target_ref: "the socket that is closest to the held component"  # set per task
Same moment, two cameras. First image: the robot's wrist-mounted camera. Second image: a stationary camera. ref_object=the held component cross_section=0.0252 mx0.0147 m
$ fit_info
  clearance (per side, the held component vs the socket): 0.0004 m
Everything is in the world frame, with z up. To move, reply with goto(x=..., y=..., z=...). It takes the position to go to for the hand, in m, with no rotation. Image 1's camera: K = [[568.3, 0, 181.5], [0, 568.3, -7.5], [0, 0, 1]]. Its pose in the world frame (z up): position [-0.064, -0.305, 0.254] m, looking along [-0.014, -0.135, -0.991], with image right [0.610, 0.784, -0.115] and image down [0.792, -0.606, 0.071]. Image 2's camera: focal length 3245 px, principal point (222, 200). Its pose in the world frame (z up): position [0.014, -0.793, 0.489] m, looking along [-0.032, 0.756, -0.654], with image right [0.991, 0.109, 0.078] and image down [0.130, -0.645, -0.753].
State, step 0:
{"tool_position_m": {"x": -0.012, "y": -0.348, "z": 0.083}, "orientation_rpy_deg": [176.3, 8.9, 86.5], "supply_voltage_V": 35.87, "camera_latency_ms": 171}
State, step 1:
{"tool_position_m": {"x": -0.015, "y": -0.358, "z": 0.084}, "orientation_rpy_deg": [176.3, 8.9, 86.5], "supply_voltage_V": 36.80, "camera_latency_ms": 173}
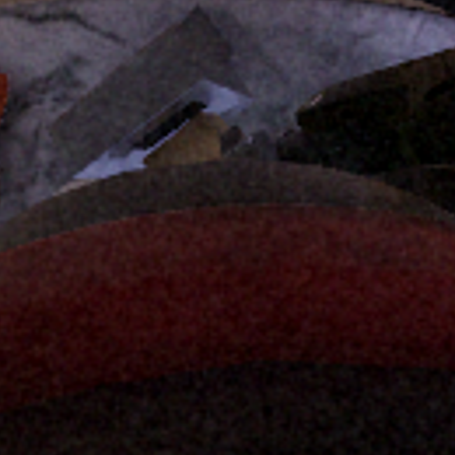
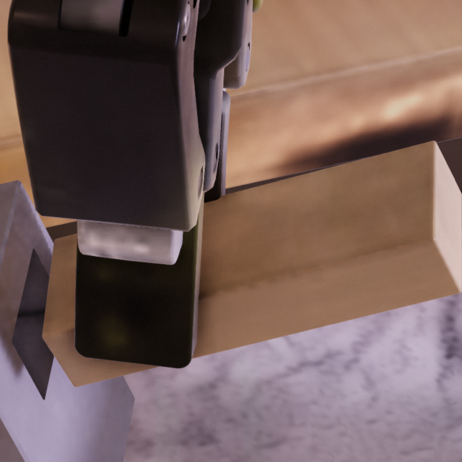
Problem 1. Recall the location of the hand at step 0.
{"x": -0.012, "y": -0.348, "z": 0.083}
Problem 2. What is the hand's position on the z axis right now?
0.084
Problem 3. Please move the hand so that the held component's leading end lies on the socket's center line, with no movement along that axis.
goto(x=-0.015, y=-0.360, z=0.084)
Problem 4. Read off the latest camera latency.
173 ms
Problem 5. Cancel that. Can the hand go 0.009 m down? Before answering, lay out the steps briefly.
Now at {"x": -0.015, "y": -0.358, "z": 0.084}
Move by {"x": 0.000, "y": 0.000, "z": -0.009}
x: -0.015 + 0.000 = -0.015
y: -0.358 + 0.000 = -0.358
z: 0.084 - 0.009 = 0.075
So: goto(x=-0.015, y=-0.358, z=0.075)
